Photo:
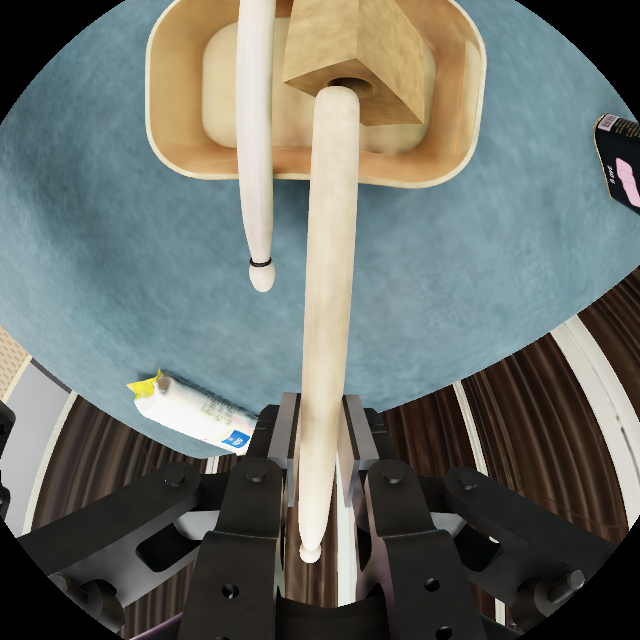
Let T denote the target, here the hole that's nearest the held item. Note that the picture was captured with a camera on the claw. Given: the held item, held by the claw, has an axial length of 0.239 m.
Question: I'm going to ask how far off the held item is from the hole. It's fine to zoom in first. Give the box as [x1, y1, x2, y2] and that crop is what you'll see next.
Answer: [240, 10, 450, 220]
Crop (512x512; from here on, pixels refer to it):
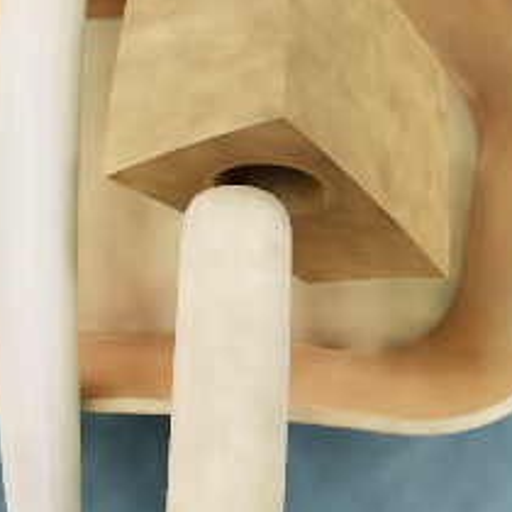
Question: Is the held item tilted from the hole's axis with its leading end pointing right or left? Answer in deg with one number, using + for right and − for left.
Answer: -1
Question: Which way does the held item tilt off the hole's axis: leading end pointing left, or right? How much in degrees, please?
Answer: 1° left
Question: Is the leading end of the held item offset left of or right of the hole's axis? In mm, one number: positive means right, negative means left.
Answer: -4.5
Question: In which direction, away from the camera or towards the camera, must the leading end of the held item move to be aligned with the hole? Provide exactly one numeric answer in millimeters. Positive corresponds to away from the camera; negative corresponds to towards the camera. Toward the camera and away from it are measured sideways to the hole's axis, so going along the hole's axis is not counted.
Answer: 0.7
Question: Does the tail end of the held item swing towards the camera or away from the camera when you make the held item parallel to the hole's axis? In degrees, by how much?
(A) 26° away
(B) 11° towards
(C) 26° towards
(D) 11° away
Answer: D
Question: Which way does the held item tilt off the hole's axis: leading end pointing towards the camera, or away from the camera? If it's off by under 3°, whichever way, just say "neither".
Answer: Away
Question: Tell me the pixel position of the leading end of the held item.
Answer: (237, 204)
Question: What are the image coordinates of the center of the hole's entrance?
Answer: (269, 191)
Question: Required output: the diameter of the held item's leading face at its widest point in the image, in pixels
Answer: 95
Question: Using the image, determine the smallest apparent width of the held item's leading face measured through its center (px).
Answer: 51
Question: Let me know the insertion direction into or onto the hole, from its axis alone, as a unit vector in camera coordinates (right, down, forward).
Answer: [0.07, -0.92, -0.39]
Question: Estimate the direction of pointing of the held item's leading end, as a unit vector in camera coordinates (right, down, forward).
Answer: [0.05, -0.97, -0.22]
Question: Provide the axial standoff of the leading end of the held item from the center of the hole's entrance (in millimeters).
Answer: 3.4
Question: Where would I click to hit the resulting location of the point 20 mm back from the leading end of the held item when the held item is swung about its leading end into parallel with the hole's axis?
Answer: (229, 321)
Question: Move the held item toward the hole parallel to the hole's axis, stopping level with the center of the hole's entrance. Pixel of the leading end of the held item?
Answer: (239, 186)
